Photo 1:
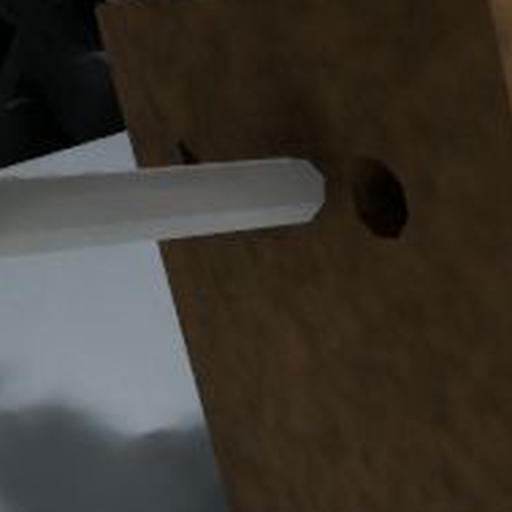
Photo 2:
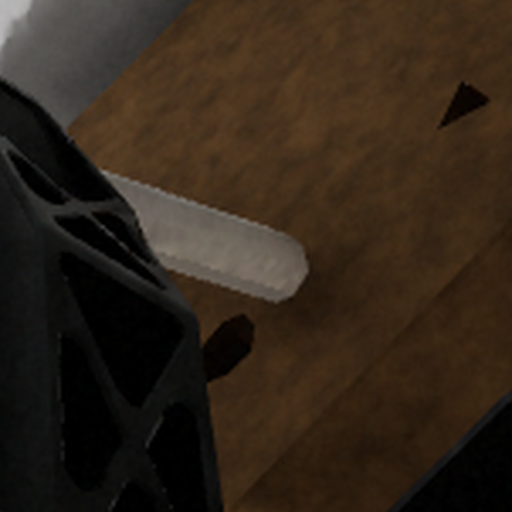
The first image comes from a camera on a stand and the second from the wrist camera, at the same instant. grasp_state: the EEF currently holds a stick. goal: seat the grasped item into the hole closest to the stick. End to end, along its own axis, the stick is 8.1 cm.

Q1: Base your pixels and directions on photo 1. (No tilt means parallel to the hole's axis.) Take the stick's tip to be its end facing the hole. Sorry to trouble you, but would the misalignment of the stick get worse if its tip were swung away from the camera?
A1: Yes

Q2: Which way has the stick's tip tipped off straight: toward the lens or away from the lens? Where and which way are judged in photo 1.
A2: Away from the lens, by 23°.

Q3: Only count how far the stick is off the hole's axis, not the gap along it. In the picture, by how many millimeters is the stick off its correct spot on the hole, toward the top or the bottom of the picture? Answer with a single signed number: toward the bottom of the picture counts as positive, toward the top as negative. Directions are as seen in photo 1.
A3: -3.6 mm

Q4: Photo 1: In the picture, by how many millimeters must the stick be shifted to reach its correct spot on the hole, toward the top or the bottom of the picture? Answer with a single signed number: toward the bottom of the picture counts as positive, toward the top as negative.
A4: +3.6 mm

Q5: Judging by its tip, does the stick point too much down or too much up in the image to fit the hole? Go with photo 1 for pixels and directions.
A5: down

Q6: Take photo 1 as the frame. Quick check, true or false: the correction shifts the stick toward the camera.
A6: True

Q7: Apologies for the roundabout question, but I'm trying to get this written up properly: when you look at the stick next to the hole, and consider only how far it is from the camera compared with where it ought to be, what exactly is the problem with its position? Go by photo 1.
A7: It's too far from the camera

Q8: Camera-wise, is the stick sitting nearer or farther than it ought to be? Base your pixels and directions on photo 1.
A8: farther
